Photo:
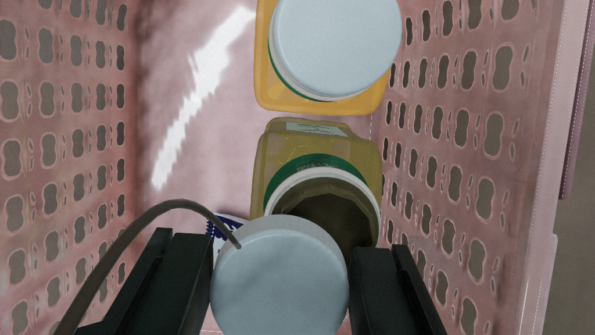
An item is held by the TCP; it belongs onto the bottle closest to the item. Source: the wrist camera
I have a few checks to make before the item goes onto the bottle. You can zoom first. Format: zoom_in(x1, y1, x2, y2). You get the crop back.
zoom_in(120, 25, 430, 335)
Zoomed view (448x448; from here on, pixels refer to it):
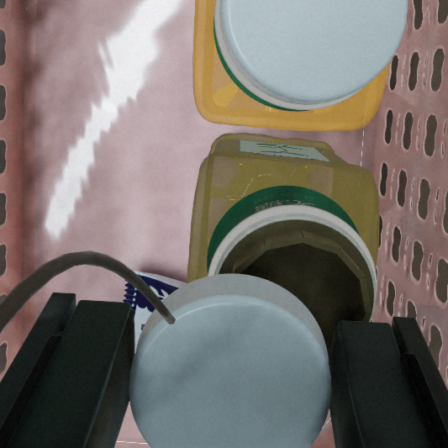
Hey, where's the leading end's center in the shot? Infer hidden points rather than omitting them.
(231, 364)
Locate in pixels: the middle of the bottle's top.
(297, 309)
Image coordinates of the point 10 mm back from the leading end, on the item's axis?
(230, 387)
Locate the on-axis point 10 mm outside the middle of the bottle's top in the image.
(301, 325)
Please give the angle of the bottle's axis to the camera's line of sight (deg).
20°
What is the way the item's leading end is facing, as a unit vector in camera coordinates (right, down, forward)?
[-0.01, -0.19, 0.98]
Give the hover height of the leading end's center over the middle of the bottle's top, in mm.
14.5 mm
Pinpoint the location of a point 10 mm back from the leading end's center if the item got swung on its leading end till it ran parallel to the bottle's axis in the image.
(231, 386)
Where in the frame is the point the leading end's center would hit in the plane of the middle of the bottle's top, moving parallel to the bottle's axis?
(232, 338)
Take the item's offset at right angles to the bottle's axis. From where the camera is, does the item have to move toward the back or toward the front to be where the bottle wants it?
front
